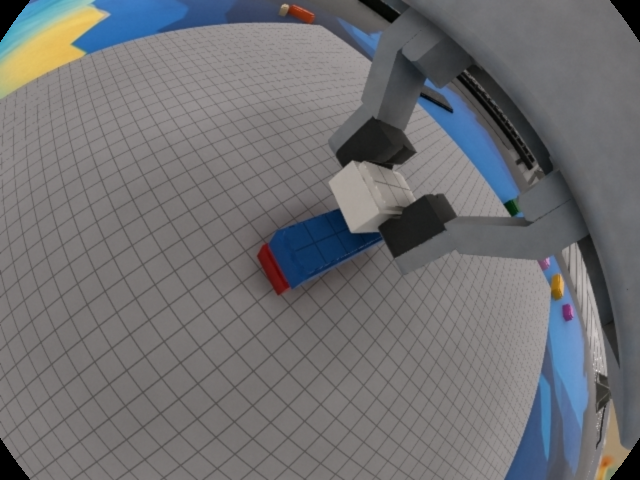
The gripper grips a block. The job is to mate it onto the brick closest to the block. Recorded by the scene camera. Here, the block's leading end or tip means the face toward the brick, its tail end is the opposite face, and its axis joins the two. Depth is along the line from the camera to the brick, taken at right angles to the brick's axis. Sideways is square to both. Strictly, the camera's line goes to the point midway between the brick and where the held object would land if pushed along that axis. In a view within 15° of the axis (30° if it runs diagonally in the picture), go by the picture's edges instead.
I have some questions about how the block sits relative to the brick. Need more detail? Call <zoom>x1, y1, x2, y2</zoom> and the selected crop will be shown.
<zoom>250, 80, 480, 310</zoom>
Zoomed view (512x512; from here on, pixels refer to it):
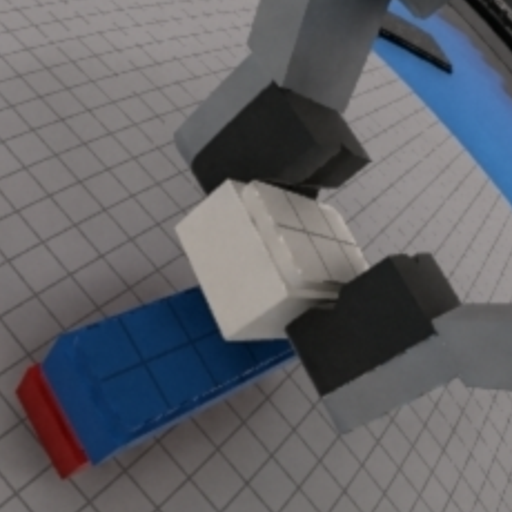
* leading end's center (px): [256, 285]
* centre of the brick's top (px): [233, 323]
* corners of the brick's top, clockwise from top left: [71, 332], [305, 249], [350, 318], [126, 433]
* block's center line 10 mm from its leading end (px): [313, 243]
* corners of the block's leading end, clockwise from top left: [173, 226], [279, 246], [325, 336], [225, 340]
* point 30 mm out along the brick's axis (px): [375, 196]
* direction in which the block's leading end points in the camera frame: [-0.62, 0.46, 0.64]
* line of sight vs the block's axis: 62.4°
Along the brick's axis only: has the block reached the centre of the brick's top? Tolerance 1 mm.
no
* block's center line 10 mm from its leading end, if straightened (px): [300, 244]
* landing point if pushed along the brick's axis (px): [229, 311]
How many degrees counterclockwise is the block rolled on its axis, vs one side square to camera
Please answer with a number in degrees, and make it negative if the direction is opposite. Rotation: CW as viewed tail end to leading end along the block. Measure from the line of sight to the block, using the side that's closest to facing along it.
-22.2
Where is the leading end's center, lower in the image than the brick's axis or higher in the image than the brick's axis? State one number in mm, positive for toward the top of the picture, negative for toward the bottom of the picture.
1.7
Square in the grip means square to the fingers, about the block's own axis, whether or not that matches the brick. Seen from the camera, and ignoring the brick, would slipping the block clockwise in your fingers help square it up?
No
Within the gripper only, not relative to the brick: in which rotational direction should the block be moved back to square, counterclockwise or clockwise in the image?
Counterclockwise
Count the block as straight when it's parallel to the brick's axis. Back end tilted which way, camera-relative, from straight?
Away from the camera.
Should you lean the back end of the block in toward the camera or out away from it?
toward
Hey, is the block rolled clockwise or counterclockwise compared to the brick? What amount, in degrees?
clockwise, 10.6°
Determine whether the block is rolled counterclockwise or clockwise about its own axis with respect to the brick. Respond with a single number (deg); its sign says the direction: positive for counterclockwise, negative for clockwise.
-10.6
